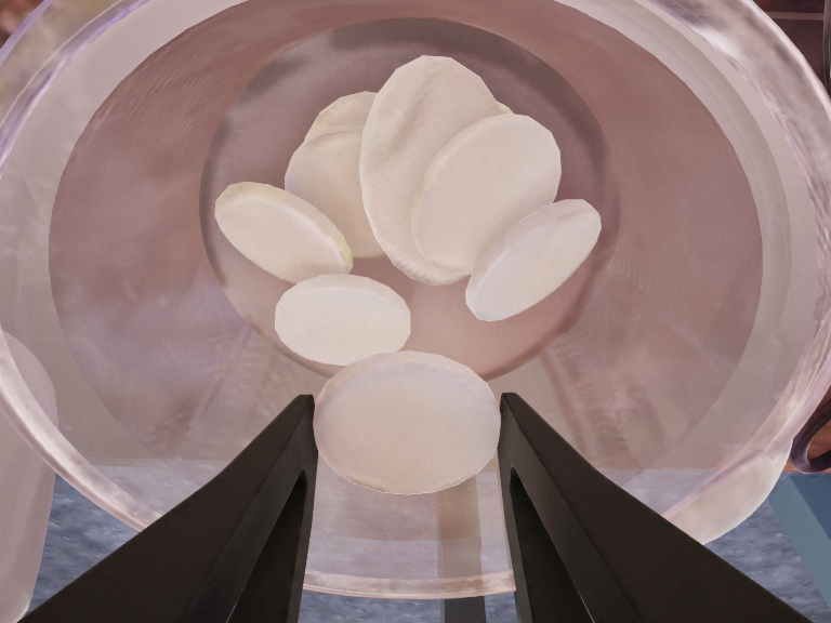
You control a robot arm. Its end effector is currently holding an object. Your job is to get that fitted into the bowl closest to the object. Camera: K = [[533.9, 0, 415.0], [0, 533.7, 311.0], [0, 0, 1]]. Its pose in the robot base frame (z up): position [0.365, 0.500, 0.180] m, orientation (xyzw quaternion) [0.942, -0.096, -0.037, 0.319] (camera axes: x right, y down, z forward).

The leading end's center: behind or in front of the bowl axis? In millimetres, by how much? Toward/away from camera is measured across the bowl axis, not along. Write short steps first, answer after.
Leading end at [407, 419], bowl at [404, 406]
Gap along the axis ≈ 2.4 mm
Pushed straight in, it lands at [407, 411]
Its miss has a component of 4.5 px away from the viewer
Scale that way ≈ 3.13 px/mm
Offset = 4.5 / 3.13 = 1.4 mm
So: behind, 1.4 mm
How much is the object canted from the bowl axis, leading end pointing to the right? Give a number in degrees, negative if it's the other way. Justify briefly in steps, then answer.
Leading end at [407, 419]
10 mm back along its center line: [409, 458]
If it were straight, that would be at [406, 458]
The difference has a component of 2.8 px to the right
At about 5.0 px/mm, that's 2.8 / 5.0 = 0.6 mm
Its rear end leans asin(0.6 / 10) = 3° that way, so its leading end points to the left
So: -3
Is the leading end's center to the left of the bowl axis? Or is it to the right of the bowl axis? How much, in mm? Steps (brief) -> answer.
Leading end at [407, 419], bowl at [404, 406]
Gap along the axis ≈ 2.4 mm
Pushed straight in, it lands at [407, 411]
Its miss has a component of 3.6 px to the right
Scale that way ≈ 4.6 px/mm
Offset = 3.6 / 4.6 = 0.8 mm
So: right, 0.8 mm
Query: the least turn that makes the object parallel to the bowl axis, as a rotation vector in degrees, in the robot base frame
[0, -3, 0]
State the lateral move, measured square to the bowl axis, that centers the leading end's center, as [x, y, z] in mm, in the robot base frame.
[-0.4, 1.6, 0.0]
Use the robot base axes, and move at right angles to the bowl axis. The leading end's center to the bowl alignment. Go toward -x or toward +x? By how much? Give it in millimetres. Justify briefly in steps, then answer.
Move to the right ≈ -0.8 mm, along [0.97, -0.24, 0.00]
Move away from the viewer ≈ -1.4 mm, along [-0.24, -0.97, 0.00]
x: -0.8 × 0.97 + -1.4 × -0.24 = -0.4 mm
So: -x, 0.4 mm
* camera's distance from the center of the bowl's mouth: 11.8 cm
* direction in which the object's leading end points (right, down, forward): [-0.05, -0.60, 0.80]
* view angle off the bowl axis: 48°
